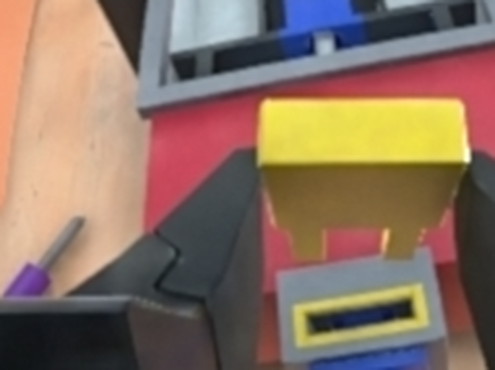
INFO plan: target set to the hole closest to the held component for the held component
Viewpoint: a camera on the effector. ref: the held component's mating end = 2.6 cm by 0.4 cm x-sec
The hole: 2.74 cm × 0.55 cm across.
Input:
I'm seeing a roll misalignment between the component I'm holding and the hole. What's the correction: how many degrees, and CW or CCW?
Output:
7° CCW
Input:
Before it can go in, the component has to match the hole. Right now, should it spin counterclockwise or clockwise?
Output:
counterclockwise
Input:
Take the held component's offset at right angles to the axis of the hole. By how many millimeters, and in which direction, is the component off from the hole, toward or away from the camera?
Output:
1 mm away from the camera
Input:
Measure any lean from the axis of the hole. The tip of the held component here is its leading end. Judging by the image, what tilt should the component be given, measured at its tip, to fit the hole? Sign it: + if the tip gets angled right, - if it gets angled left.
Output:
6°
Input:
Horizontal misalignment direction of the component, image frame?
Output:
right
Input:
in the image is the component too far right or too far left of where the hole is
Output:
too far right
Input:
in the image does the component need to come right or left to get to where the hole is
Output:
left
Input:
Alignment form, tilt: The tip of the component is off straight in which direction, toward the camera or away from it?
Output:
The tip is off straight by 13° away from the camera.
